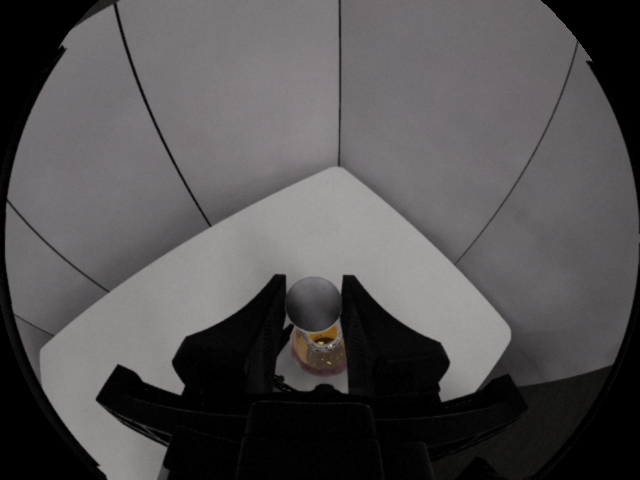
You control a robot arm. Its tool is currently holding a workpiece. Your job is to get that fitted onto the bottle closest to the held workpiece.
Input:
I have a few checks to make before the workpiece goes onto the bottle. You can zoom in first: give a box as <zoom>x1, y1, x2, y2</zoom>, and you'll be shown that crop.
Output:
<zoom>270, 270, 370, 370</zoom>
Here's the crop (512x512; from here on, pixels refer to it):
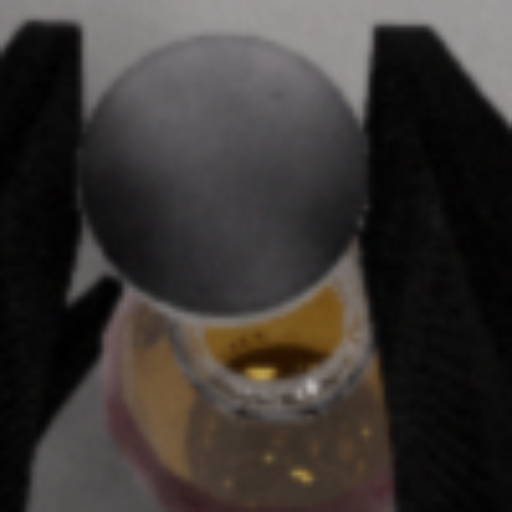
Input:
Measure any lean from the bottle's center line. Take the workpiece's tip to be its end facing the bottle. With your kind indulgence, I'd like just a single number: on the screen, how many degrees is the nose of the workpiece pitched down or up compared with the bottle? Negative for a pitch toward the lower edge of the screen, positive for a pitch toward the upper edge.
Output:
+7°
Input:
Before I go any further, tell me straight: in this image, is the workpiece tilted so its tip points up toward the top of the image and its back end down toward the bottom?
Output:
Yes
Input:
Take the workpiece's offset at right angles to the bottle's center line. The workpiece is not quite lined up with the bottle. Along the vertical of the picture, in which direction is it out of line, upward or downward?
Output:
Upward
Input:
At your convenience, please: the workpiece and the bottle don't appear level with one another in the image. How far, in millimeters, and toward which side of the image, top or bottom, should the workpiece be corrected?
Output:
Toward the bottom, 6.0 mm
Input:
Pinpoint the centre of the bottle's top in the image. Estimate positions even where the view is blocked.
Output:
[271, 295]
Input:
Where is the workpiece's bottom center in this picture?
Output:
[225, 193]
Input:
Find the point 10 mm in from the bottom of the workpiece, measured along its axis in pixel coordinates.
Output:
[223, 174]
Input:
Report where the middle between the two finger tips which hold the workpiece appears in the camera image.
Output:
[226, 96]
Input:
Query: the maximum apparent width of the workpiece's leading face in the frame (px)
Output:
270
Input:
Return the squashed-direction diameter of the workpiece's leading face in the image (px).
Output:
259
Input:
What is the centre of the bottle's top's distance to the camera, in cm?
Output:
15.4 cm
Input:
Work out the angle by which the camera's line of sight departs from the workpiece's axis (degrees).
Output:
12
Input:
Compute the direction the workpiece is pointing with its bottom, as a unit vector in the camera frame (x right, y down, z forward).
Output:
[0.00, 0.48, 0.88]
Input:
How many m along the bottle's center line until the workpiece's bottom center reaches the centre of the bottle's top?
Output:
Hard to tell when looking along the axis: roughly 0.0140 to 0.0310 m. A look from the side would help.
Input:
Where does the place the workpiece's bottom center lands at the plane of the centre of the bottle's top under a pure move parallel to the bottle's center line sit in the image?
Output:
[237, 252]
